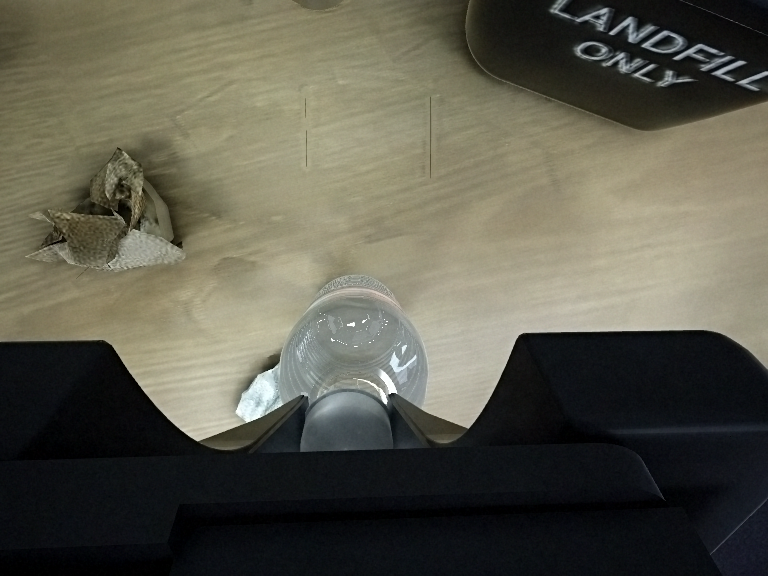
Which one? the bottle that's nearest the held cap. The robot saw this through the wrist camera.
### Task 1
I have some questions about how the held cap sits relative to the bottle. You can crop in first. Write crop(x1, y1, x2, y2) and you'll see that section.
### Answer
crop(280, 330, 440, 490)
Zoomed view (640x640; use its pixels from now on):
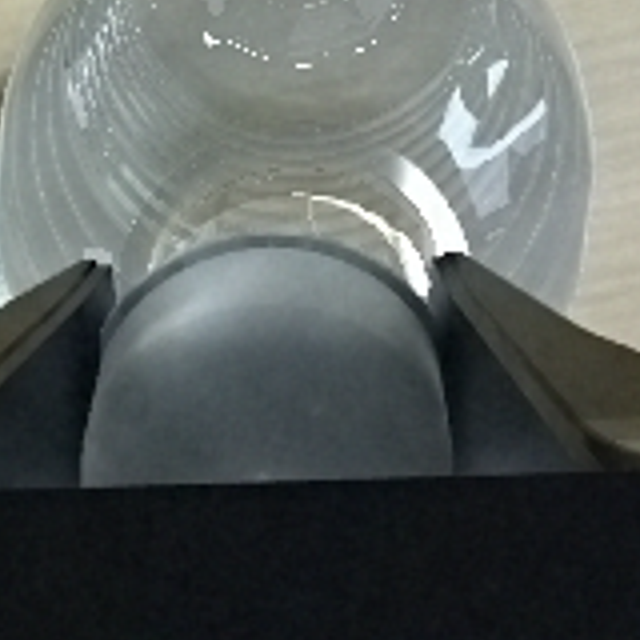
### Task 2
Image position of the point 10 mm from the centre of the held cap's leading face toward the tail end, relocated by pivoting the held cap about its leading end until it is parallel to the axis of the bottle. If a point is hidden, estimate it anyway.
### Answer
(268, 464)
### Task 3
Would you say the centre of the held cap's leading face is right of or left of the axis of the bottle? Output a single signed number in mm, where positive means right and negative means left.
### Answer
-1.7
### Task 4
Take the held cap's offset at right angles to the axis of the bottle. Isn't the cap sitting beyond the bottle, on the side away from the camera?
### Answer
Yes
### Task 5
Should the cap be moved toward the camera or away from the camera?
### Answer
toward the camera
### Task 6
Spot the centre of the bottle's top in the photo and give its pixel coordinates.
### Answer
(295, 351)
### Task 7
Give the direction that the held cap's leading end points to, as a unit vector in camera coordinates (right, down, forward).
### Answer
[-0.06, -0.16, 0.99]
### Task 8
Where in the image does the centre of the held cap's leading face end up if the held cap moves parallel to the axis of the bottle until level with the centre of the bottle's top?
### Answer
(272, 381)
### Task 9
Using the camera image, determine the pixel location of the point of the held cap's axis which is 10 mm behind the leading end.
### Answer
(268, 472)
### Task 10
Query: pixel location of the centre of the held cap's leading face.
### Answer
(271, 405)
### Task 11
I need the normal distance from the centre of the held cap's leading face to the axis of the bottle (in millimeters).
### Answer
3.0 mm
